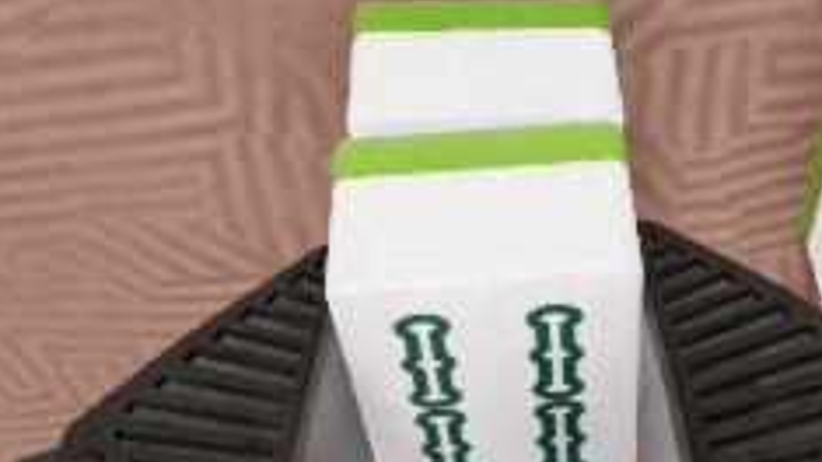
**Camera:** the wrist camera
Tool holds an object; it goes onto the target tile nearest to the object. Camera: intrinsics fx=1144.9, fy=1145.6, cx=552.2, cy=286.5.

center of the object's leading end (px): (492, 254)
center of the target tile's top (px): (489, 245)
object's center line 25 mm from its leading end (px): (499, 404)
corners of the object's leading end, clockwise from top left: (332, 134), (621, 113), (618, 349), (390, 366)
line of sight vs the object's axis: 49 degrees
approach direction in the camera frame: [-0.07, -0.77, 0.63]
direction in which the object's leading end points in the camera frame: [-0.07, -0.77, 0.63]
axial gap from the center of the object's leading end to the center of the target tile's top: 0.0035 m
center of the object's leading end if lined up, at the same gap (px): (489, 263)
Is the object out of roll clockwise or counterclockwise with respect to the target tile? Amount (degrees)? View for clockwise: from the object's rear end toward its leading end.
counterclockwise, 4 degrees
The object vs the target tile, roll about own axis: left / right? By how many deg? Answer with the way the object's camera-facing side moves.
left, 4 degrees
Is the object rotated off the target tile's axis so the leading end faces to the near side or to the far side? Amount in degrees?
0 degrees
